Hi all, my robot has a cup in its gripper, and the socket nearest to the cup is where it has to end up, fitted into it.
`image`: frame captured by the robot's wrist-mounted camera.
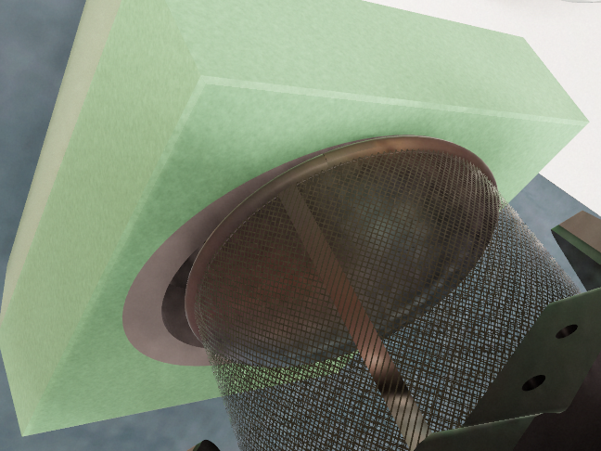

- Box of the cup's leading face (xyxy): [183, 133, 493, 358]
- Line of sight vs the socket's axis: 65°
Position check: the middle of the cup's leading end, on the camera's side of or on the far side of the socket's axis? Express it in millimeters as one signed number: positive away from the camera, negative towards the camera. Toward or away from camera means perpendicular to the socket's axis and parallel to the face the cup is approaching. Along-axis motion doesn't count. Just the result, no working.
-15.3
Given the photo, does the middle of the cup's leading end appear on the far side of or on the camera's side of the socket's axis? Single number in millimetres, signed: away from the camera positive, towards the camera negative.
-15.3
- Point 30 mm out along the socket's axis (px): [357, 360]
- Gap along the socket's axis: 10.3 mm
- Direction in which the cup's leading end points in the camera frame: [-0.36, -0.74, 0.57]
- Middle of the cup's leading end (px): [346, 262]
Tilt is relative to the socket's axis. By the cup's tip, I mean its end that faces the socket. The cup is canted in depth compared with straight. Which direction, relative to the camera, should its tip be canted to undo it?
Toward the camera
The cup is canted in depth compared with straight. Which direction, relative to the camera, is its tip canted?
Away from the camera
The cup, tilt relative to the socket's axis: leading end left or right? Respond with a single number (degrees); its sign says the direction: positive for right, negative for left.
1
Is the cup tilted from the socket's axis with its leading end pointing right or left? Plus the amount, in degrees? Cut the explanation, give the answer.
1° right
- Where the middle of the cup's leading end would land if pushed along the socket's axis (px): [330, 230]
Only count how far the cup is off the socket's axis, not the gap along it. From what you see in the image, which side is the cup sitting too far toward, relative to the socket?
The right
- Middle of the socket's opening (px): [311, 267]
